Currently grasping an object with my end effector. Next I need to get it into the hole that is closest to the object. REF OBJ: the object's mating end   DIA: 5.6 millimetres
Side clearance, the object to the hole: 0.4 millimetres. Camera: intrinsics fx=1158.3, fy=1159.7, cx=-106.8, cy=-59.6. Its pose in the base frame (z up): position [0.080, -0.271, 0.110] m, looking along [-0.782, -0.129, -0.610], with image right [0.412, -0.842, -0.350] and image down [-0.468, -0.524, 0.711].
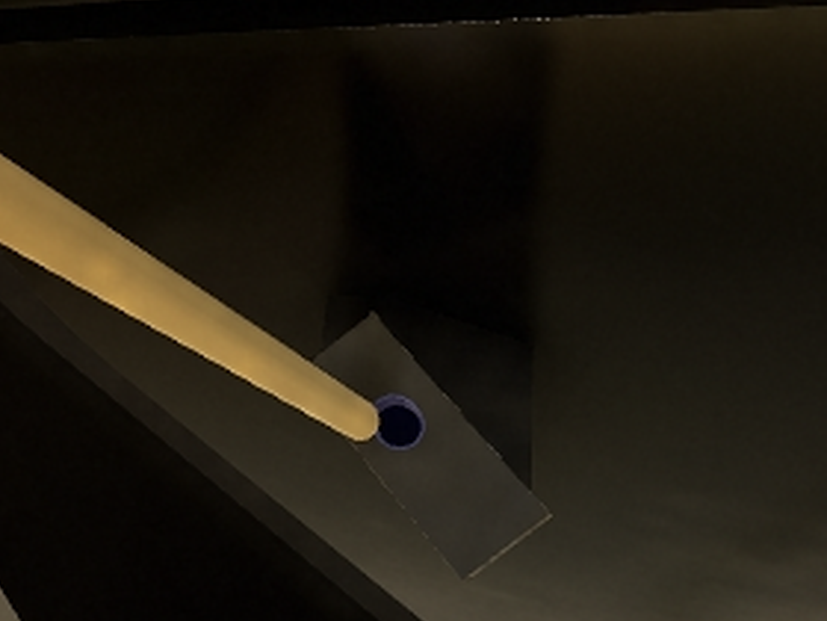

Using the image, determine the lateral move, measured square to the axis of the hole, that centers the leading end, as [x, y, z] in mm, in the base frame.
[3.2, -2.8, -1.0]

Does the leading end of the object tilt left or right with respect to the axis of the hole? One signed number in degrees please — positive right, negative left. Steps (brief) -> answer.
Leading end at [361, 421]
50 mm back along its center line: [190, 316]
If it were straight, that would be at [337, 399]
The difference has a component of 138.8 px left
At about 9.83 px/mm, that's 138.8 / 9.83 = 14.1 mm
Its rear end leans asin(14.1 / 50) = 16° that way, so its leading end points right
=> 16

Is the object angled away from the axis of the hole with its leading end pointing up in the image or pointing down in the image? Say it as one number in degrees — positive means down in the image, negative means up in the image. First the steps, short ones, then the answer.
Leading end at [361, 421]
50 mm back along its center line: [190, 316]
If it were straight, that would be at [337, 399]
The difference has a component of 91.5 px up in the image
At about 10.14 px/mm, that's 91.5 / 10.14 = 9.0 mm
Its rear end leans asin(9.0 / 50) = 10° that way, so its leading end points down in the image
=> 10

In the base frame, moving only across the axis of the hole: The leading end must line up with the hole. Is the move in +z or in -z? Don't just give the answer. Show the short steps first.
Move right ≈ 4.3 mm, along [0.73, -0.65, -0.23]
Move down in the image ≈ 0.0 mm, along [-0.09, -0.42, 0.90]
z: 4.3 × -0.23 + 0.0 × 0.9 = -1.0 mm
=> -z

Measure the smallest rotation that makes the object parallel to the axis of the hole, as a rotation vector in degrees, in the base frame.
[9, 0, -17]

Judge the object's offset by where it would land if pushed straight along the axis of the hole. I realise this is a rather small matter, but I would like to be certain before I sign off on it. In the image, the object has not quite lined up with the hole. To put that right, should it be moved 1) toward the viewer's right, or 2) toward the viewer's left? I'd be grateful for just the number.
1

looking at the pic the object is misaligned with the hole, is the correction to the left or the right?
to the right

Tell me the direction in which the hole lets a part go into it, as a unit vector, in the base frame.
[-0.68, -0.64, -0.37]

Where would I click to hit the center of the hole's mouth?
[396, 421]

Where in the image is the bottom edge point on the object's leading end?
[363, 442]

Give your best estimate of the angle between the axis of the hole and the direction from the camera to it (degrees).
2°

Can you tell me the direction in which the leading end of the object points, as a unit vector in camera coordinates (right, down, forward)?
[0.62, 0.48, 0.61]

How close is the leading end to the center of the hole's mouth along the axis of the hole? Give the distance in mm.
Can't tell exactly when looking along the axis: about 0 to 7 mm. A side view would help.

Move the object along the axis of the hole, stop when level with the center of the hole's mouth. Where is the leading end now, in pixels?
[363, 422]
